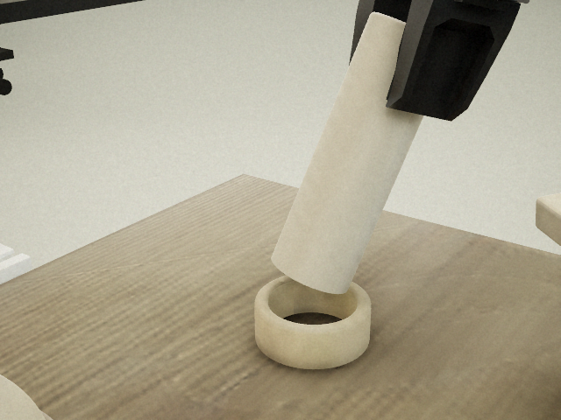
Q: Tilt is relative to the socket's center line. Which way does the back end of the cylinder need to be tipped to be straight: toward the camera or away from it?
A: The back end needs to be tipped toward the camera.
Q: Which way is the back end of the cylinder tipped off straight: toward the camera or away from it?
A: The back end is tipped away from the camera.
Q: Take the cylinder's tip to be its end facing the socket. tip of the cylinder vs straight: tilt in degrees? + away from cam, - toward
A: -10°
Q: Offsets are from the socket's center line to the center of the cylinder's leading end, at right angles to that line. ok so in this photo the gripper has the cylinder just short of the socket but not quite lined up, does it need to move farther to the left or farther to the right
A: farther to the right
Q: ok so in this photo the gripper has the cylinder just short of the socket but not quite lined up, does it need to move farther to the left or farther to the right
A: farther to the right
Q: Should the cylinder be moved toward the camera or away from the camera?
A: toward the camera
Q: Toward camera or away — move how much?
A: 3.0 mm toward the camera.
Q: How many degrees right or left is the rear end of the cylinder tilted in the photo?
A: 22° right.
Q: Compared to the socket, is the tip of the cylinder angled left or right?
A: Left.
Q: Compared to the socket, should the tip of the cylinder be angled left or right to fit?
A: Right.
